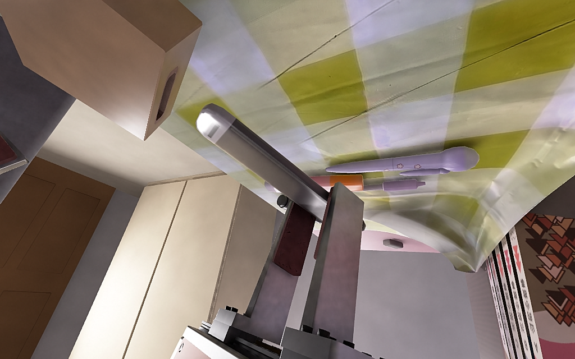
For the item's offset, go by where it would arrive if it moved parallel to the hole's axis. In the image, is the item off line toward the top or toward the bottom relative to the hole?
Toward the top
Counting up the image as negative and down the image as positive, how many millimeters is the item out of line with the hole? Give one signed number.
-4 mm
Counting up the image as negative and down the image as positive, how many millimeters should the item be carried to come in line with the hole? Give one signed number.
+4 mm
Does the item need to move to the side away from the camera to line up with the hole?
No
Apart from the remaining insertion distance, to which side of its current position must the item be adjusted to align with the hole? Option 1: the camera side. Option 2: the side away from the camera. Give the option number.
1
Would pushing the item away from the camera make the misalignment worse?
Yes
